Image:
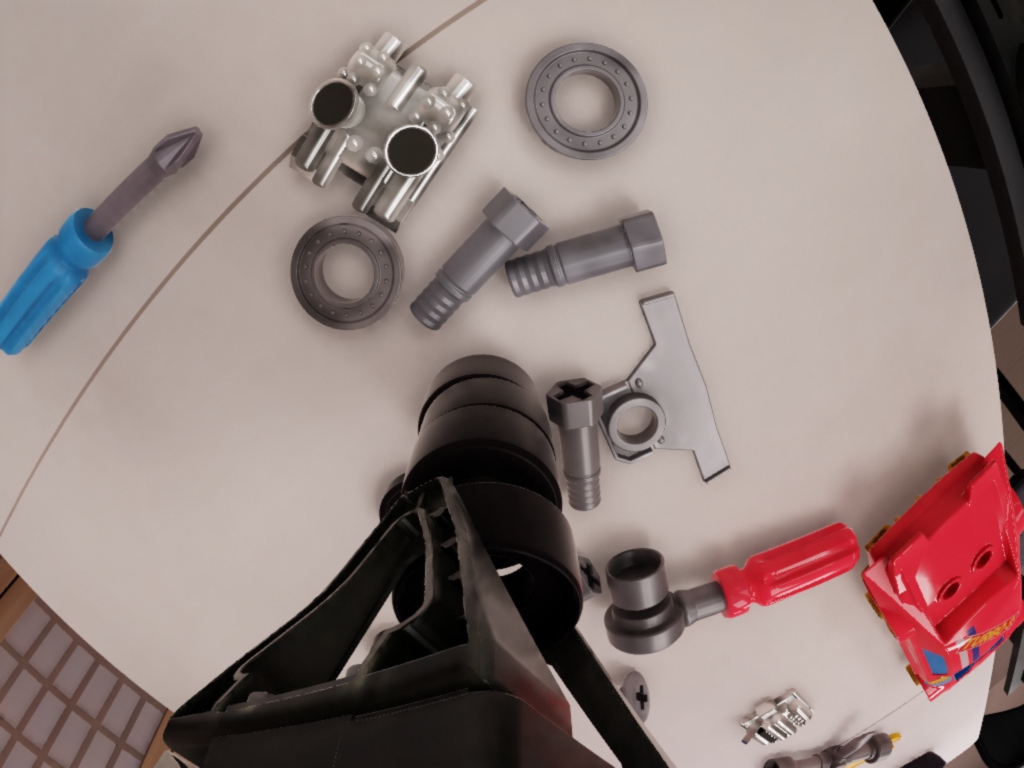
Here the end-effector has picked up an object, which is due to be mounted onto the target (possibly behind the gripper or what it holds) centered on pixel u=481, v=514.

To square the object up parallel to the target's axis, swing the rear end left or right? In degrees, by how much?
0°

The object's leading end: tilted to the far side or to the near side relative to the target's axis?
Near side

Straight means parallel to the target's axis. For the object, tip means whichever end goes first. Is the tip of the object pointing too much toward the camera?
Yes

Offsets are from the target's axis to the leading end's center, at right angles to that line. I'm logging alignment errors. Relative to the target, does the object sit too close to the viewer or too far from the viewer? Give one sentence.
It sits too far from the viewer.

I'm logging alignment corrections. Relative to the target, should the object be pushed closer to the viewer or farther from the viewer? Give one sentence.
It should be pushed closer to the viewer.
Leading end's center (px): (488, 544)
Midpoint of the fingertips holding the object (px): (487, 558)
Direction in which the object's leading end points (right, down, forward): [-0.02, -0.45, 0.89]
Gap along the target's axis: 7 mm
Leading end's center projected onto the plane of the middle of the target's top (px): (489, 527)
